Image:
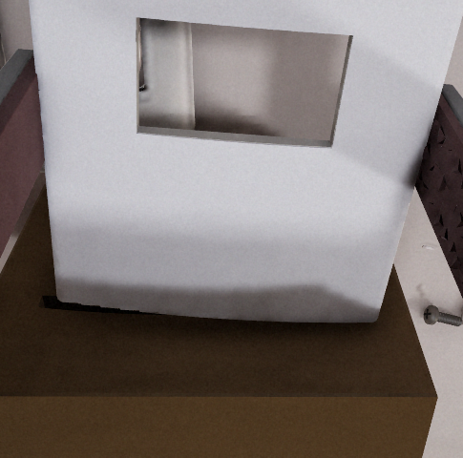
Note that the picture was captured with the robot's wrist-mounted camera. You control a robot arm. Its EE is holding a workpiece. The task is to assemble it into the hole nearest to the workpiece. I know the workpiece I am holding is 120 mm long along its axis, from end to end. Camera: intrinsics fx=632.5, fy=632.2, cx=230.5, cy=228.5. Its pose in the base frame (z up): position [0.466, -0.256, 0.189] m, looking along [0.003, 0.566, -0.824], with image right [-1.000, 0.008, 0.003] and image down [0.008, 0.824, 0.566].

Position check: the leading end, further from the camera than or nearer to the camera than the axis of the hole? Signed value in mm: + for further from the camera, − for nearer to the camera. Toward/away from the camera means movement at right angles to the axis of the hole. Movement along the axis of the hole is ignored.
-7.0

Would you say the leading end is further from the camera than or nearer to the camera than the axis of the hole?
nearer

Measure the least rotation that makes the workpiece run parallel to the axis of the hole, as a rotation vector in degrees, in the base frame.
[-1, 0, 5]

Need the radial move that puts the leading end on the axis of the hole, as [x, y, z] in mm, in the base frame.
[6.8, 0.0, -6.6]

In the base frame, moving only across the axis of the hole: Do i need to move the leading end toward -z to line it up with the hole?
yes

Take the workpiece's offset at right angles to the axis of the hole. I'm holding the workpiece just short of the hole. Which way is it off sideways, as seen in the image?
Right.

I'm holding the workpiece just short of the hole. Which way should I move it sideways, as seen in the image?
Left.

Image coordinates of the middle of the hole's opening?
(193, 305)

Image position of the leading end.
(218, 311)

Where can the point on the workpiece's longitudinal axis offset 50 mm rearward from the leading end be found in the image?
(235, 128)

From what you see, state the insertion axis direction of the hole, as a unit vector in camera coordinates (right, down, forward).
[0.01, 0.82, 0.57]

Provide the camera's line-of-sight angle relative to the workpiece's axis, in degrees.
49°

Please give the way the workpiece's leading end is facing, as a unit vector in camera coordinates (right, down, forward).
[-0.08, 0.83, 0.56]

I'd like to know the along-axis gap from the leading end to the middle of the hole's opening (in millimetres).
3.6 mm

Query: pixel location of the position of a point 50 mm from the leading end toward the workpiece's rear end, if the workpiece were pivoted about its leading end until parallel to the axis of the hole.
(213, 128)

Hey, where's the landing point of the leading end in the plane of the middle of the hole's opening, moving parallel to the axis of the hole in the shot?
(218, 322)
